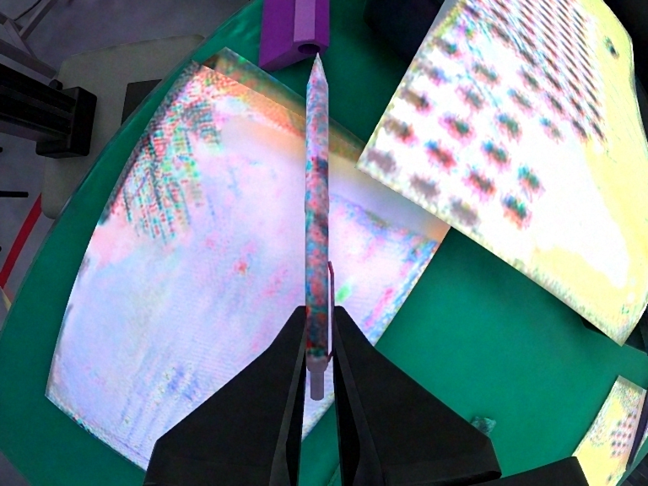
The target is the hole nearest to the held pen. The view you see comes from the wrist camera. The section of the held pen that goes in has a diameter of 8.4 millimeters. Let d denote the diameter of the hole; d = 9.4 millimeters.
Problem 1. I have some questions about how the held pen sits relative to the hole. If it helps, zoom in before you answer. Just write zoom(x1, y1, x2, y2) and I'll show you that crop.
zoom(260, 20, 360, 120)
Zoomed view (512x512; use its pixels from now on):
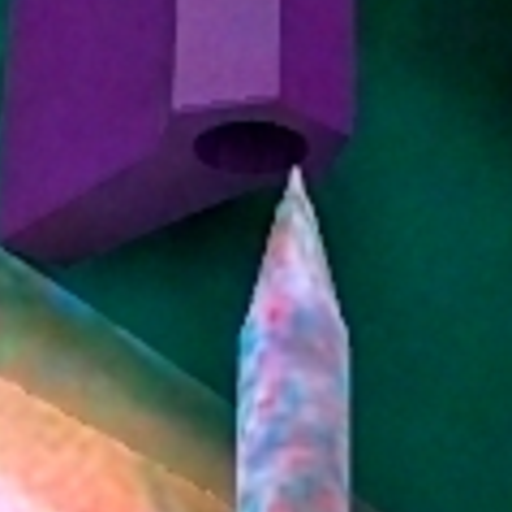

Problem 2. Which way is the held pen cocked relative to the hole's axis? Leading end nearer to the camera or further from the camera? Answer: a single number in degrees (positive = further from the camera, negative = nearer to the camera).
6

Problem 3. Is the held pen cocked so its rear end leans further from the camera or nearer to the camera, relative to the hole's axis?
Nearer

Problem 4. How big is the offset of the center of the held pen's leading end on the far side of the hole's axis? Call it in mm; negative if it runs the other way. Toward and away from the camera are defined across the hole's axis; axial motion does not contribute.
-1.1

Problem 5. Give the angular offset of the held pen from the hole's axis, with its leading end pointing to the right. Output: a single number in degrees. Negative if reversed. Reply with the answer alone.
0

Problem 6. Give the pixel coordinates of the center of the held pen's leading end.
x=295, y=169

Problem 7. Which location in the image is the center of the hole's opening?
x=250, y=148

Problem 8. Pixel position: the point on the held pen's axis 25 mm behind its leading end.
x=295, y=440

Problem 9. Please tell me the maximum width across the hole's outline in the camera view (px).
116 px

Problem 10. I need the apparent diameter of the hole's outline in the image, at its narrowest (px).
53 px

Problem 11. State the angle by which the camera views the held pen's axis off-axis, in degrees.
56°

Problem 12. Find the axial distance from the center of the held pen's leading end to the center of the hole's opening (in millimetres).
2.6 mm

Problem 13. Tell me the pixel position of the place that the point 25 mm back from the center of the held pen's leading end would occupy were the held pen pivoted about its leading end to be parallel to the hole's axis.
x=291, y=453

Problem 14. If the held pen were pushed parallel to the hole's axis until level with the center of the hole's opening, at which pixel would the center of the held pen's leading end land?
x=296, y=142

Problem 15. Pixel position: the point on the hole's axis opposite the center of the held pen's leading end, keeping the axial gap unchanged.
x=250, y=175
